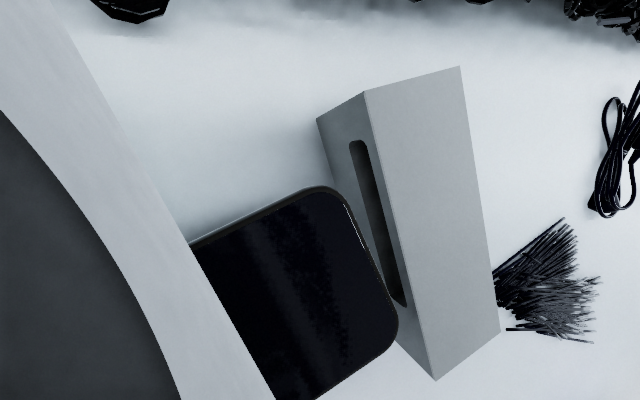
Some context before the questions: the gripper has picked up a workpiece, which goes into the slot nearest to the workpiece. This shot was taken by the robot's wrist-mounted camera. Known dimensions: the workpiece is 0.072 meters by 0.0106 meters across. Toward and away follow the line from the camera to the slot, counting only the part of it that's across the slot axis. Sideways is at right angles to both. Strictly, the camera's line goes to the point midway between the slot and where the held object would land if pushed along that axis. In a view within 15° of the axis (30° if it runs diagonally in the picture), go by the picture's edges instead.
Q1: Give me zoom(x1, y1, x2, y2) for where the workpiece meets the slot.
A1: zoom(160, 30, 530, 400)
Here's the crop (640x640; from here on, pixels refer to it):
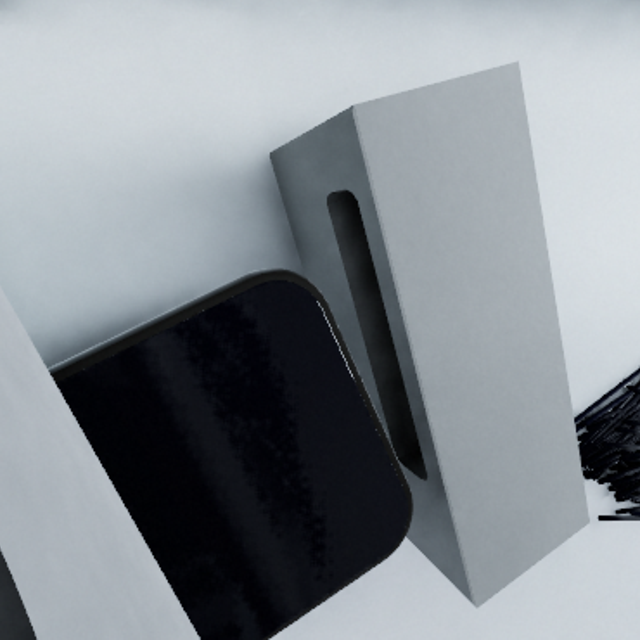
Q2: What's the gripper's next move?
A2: Swing the workpiece's back end 3° up in the image and 6° towards the camera, pivoting on its leading end. Turn it 7° clockwise, as seen from its back end. Move the workpiece 8.4 mm up in the image. Then push it straight in.
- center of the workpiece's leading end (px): [363, 391]
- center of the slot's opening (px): [378, 343]
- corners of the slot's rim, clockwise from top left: [324, 194], [354, 187], [430, 486], [396, 459]
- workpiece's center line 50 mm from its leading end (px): [161, 508]
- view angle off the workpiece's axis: 74°
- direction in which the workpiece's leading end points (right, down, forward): [0.88, -0.44, 0.20]
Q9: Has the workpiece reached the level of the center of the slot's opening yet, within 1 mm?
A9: no
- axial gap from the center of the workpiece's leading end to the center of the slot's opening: 9.3 mm
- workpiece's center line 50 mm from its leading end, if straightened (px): [151, 498]
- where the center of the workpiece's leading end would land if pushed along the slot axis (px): [396, 375]
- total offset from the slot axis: 8.4 mm
